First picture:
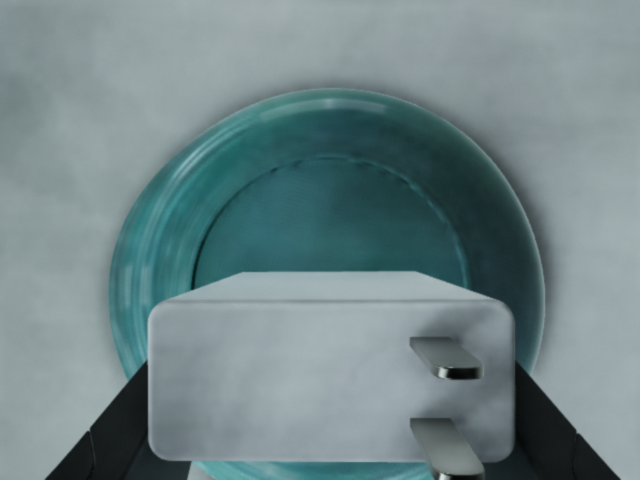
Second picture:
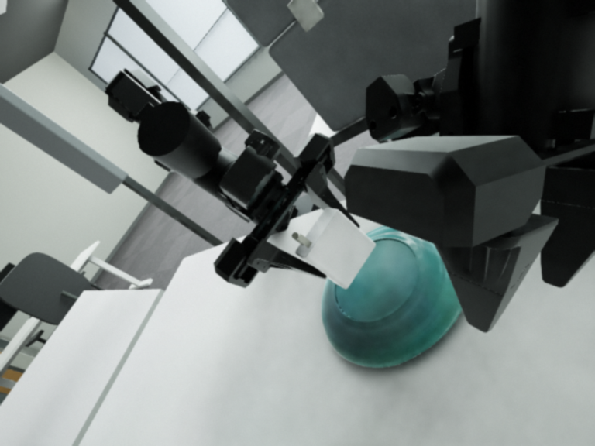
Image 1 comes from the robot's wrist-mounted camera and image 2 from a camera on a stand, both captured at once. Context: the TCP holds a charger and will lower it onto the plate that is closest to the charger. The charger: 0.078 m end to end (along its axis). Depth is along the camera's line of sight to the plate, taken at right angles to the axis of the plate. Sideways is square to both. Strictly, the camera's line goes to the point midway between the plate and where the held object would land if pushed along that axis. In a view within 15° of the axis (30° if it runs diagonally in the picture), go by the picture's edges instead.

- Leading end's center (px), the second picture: x=355, y=263
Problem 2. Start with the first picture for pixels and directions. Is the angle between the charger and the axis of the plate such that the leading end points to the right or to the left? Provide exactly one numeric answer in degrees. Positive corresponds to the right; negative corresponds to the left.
-1
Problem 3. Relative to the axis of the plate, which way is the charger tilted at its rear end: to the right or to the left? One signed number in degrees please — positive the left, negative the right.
-1
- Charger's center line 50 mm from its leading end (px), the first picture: x=329, y=360
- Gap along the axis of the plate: 27.8 mm
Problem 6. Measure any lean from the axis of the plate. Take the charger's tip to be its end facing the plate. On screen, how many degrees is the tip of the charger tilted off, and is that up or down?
5°, up
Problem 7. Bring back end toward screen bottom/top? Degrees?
Toward screen top, 5°
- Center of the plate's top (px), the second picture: x=372, y=278
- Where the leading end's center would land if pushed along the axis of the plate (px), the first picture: x=330, y=308
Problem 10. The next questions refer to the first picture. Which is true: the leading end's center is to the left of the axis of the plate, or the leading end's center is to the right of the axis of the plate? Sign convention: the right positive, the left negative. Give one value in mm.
-0.1
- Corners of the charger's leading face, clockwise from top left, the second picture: x=362, y=239, x=377, y=243, x=347, y=290, x=333, y=282
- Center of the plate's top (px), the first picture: x=330, y=291
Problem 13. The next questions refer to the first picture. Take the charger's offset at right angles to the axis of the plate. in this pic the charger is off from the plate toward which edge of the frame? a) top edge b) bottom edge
b
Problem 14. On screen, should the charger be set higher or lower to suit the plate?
higher
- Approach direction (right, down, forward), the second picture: [0.65, 0.58, 0.49]
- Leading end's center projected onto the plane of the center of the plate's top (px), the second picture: x=369, y=276
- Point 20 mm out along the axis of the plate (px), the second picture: x=362, y=269
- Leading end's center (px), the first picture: x=329, y=313
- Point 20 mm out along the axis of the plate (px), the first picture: x=329, y=293
